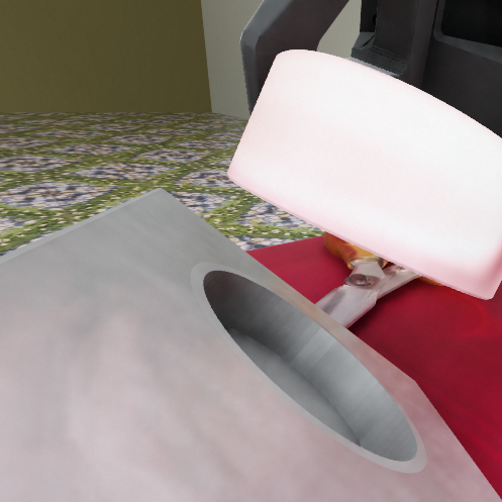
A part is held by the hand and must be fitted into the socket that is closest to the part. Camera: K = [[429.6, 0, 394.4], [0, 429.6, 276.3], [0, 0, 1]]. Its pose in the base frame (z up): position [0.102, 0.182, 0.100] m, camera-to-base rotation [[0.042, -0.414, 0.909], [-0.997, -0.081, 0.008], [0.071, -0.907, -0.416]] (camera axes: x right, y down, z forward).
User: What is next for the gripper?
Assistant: Tilt the part's tail end 16° to the right and 5° further from the camera, pivoting on its leading end. Shift the part 7 mm to the right and 6 mm further from the camera. Then push it straight in.

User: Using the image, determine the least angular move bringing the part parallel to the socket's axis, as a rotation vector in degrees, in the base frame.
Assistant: [16, 5, -3]

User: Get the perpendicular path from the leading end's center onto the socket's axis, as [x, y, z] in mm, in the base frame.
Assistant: [3.8, -5.6, -6.5]

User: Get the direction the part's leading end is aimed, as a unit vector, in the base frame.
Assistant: [-0.30, 0.35, -0.89]

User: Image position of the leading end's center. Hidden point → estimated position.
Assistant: (363, 238)

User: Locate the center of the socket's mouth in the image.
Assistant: (317, 357)

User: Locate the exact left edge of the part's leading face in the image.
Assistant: (237, 178)

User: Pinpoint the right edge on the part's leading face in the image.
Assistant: (487, 297)

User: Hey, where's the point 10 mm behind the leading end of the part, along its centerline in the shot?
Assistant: (390, 181)

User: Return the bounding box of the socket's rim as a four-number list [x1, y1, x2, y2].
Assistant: [203, 270, 417, 461]

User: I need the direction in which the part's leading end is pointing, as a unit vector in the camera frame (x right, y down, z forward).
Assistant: [-0.43, 0.90, 0.10]

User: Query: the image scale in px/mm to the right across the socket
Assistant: 5.7

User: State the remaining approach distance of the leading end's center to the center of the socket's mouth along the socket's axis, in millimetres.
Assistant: 21 mm

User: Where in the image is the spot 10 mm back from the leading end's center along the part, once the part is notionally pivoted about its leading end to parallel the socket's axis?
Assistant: (405, 191)
